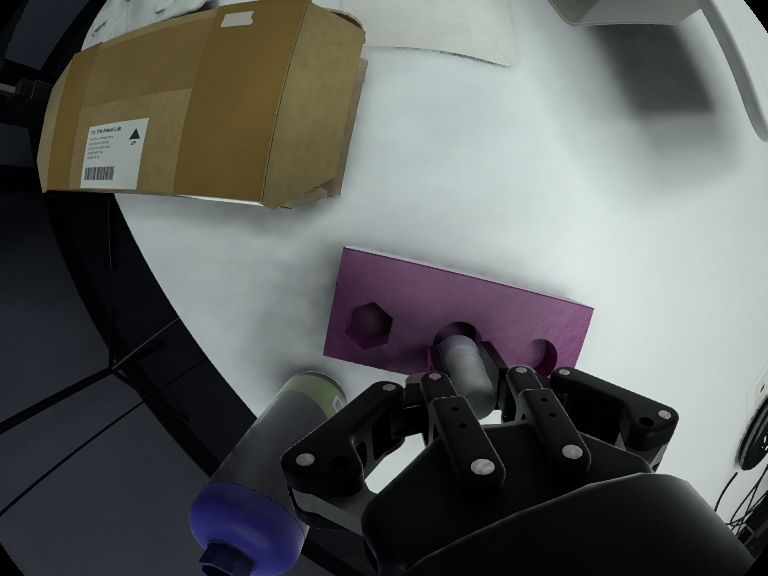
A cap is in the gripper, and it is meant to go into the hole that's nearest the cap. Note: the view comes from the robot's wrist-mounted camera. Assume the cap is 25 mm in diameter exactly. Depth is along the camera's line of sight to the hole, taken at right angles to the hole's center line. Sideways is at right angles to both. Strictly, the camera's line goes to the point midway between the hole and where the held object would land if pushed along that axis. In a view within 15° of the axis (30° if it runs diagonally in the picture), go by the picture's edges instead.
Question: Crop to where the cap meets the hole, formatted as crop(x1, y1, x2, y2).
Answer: crop(400, 310, 530, 440)
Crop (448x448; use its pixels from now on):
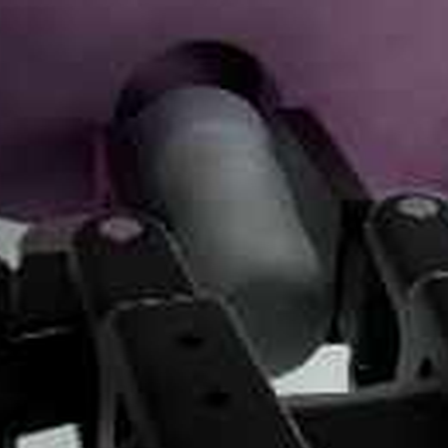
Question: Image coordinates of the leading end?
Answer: (193, 155)
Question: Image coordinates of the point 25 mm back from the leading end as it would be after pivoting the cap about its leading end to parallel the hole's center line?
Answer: (220, 217)
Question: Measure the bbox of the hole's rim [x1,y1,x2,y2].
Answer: [113, 39, 284, 204]
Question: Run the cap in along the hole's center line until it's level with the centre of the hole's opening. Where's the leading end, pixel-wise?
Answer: (192, 153)
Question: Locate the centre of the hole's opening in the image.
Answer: (199, 124)
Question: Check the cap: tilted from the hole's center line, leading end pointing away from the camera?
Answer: No
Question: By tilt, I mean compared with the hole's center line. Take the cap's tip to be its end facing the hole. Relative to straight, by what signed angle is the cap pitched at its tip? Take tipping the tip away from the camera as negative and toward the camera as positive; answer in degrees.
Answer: +4°
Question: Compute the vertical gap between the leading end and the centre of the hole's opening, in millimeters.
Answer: 1.0
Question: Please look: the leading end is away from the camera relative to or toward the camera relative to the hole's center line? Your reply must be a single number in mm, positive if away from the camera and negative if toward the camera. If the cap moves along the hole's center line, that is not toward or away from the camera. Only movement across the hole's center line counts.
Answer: 4.2
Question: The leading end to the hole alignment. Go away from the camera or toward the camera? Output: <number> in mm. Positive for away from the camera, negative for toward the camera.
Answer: -4.2
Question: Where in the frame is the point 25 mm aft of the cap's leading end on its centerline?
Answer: (223, 228)
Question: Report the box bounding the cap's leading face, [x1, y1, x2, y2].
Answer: [118, 85, 267, 222]
